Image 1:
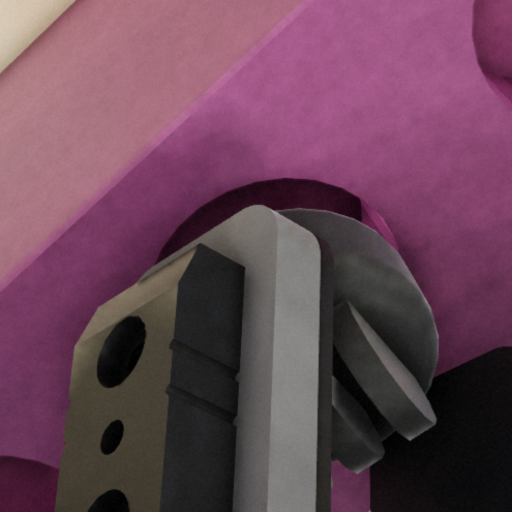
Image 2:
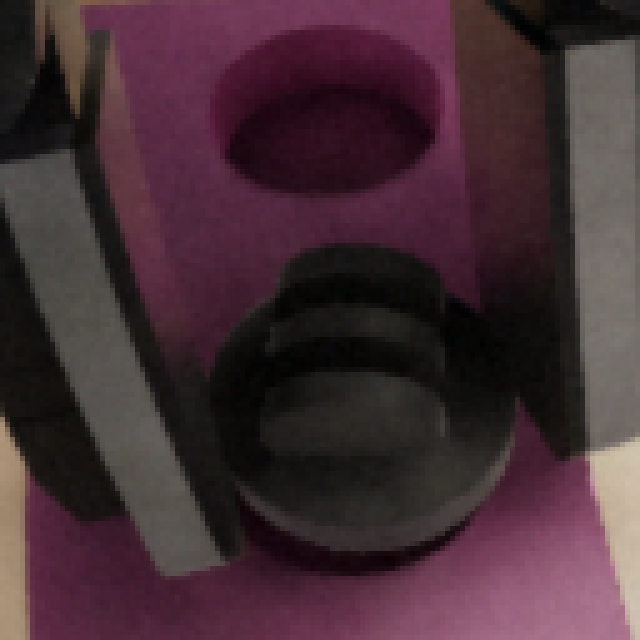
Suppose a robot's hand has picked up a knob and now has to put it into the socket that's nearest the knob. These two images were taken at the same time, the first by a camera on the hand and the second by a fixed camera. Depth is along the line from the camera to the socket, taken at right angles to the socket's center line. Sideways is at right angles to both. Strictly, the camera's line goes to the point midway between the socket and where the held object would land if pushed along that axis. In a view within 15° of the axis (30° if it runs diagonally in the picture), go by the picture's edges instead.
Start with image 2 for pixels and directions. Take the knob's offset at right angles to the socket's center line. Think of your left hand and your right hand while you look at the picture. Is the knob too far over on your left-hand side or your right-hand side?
It's too far over on the right-hand side.

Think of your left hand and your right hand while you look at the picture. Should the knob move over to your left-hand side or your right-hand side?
It should move over to the left-hand side.

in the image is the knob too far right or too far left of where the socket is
too far right

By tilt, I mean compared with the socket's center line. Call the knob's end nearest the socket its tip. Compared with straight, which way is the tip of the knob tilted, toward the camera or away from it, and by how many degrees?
Toward the camera, 3°

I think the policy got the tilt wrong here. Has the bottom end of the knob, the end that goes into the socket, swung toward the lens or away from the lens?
toward
